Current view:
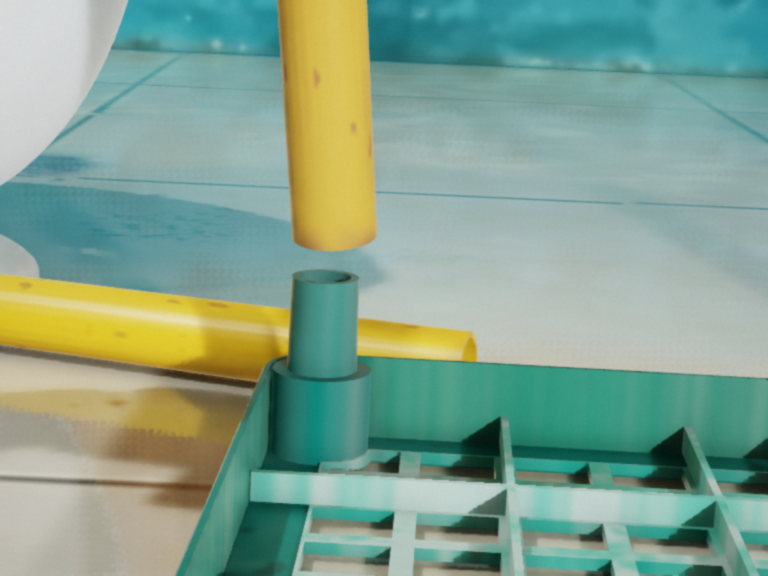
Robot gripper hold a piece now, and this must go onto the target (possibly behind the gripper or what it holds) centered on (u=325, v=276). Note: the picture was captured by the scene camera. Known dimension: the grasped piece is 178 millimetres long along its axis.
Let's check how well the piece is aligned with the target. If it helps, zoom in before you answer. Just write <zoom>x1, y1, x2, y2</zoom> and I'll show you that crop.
<zoom>160, 0, 490, 330</zoom>
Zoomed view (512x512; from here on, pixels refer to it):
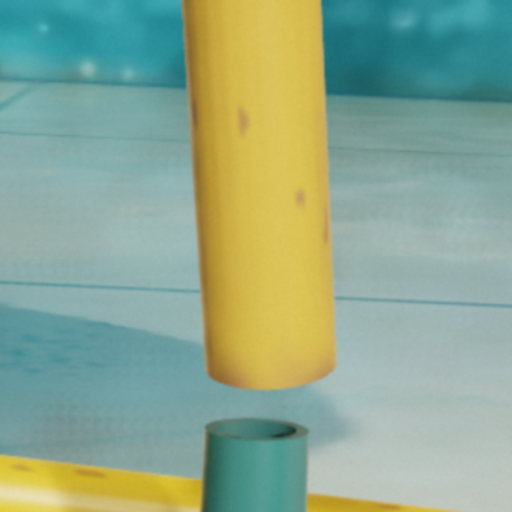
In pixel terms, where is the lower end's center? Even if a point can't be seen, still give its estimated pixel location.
[271, 364]
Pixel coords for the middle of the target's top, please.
[256, 429]
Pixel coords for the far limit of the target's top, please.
[257, 418]
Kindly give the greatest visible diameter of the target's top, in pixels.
104
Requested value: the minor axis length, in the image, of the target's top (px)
23
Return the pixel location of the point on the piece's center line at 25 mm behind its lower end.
[262, 203]
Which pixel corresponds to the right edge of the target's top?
[309, 431]
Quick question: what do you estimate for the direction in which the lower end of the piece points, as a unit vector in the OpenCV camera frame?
[0.04, 0.92, 0.40]
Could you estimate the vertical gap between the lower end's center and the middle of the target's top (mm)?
10
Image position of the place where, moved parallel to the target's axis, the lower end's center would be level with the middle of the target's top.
[268, 430]
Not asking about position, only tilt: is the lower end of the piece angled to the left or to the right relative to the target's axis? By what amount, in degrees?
5 deg right
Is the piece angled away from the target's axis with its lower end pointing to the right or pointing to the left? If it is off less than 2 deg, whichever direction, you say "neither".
right
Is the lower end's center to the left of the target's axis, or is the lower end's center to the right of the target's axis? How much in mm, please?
2 mm right
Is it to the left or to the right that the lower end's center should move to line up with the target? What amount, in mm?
2 mm left
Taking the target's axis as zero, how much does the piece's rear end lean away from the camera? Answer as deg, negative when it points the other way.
-11
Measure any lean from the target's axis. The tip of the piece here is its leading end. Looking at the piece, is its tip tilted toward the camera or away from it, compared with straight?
away
